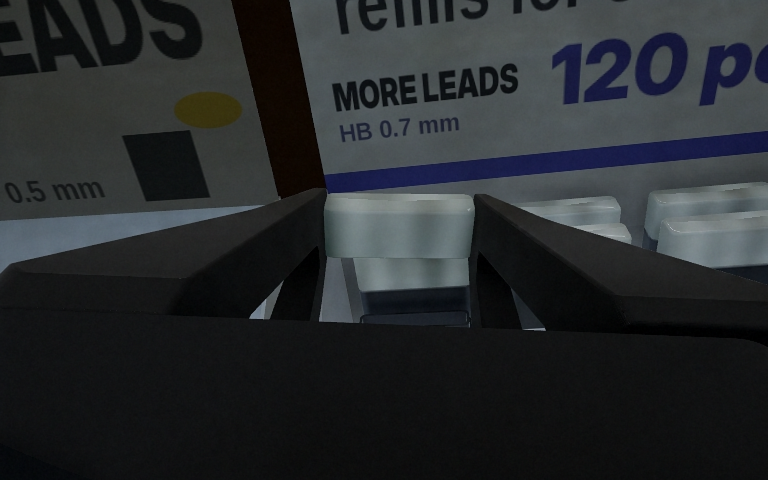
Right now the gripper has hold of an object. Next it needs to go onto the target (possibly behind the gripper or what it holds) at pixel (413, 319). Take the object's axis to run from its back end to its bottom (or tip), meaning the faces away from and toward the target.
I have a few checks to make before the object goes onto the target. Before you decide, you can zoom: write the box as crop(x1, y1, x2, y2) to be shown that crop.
crop(260, 160, 560, 460)
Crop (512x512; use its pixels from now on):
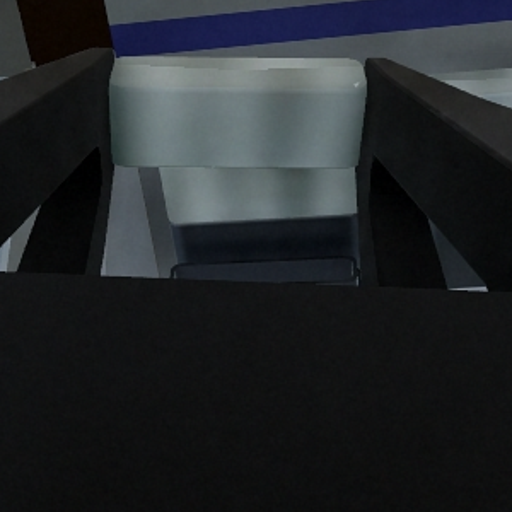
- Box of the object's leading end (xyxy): [108, 133, 362, 170]
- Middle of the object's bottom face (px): [235, 151]
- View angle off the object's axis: 56°
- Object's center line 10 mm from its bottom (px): [236, 84]
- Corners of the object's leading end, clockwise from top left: [114, 133], [354, 135], [362, 170], [108, 168]

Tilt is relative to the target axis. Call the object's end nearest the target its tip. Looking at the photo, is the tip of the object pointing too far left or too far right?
It's pointing too far left.

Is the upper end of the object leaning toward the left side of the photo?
No
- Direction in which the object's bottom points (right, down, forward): [-0.01, 0.84, 0.54]

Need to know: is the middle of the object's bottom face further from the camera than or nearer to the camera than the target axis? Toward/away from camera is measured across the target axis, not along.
Nearer

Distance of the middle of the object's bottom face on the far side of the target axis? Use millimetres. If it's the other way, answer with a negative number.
-15.3
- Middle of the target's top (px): [262, 272]
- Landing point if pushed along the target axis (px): [258, 341]

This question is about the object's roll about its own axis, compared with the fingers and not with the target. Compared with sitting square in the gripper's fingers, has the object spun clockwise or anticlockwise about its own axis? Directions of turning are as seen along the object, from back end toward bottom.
Anticlockwise

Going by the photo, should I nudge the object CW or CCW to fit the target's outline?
Nudge it 4° CW.

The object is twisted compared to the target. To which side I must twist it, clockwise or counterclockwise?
Clockwise
